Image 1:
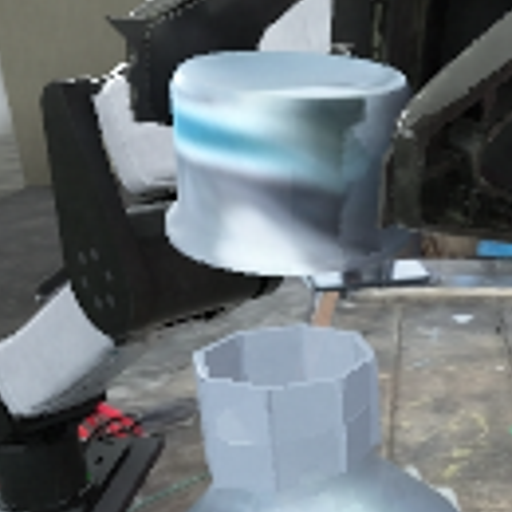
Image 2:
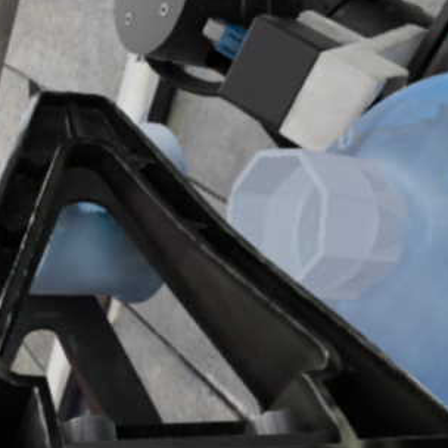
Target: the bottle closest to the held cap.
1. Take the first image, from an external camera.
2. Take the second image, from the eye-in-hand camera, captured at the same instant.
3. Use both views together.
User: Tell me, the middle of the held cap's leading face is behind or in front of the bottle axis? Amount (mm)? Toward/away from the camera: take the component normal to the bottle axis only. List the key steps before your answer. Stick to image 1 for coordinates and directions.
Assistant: Image 1: leading end at (294, 226), bottle at (284, 352)
Image 2: leading end at (141, 213), bottle at (272, 219)
Let g be the gap along the axis, d the offset away from image 1's camera, and s the offset to the right in image 1
s ≈ 3.2 mm
In image 1 it looks 17.8 mm out along the axis: 0.93 g + 0.37 d = 17.8
In image 2 it looks 23.2 mm out along the axis: 0.74 g - 0.66 d + 0.08 s = 23.2
Solving: g = 22.8 mm, d = -9.2 mm
Answer: 9.2 mm in front
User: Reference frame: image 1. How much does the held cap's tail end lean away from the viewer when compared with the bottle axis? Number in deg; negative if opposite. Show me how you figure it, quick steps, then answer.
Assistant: If it were straight, the held cap would be seen about 77° from end-on
It's seen about 69° from end-on
Its tail end leans 77 - 69 = 8° toward the viewer, so its leading end points away from the viewer
Answer: -8
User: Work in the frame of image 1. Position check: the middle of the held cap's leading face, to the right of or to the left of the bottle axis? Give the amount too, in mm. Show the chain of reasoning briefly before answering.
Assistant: Leading end at (294, 226), bottle at (284, 352)
Gap along the axis ≈ 22.7 mm
Pushed straight on, it lands at (308, 372)
Its miss has a component of 21.5 px to the right
Scale that way ≈ 6.71 px/mm
Offset = 21.5 / 6.71 = 3.2 mm
Answer: 3.2 mm right
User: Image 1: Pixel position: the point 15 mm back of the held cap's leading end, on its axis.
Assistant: (287, 119)
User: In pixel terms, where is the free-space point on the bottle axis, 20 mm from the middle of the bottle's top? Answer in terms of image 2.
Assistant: (185, 207)
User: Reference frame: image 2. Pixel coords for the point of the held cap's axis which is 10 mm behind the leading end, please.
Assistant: (90, 206)
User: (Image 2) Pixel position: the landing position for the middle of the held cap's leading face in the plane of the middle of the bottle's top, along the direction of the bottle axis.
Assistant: (238, 225)
